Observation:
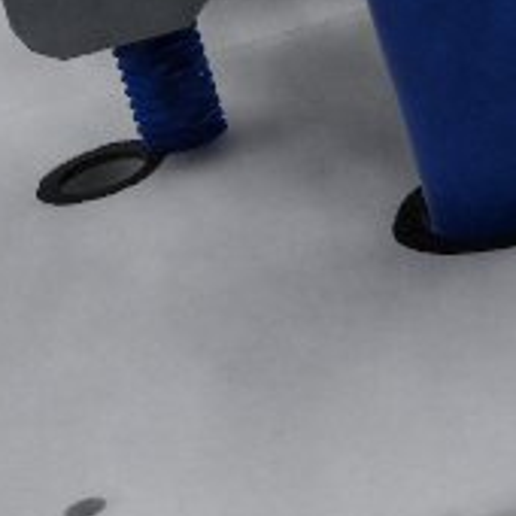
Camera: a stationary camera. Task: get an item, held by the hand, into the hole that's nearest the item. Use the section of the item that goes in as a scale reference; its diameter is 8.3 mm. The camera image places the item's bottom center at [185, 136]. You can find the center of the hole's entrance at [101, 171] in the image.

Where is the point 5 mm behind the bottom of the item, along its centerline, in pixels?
[169, 87]
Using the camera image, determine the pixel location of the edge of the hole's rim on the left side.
[56, 187]
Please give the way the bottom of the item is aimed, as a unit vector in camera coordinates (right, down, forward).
[0.28, 0.88, 0.39]
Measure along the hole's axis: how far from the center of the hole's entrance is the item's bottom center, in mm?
1.1 mm
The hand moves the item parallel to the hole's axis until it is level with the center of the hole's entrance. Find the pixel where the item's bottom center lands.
[188, 147]
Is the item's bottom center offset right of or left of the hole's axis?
right
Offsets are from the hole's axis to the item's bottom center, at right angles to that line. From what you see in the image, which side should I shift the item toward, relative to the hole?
The left
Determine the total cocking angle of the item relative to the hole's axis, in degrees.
1
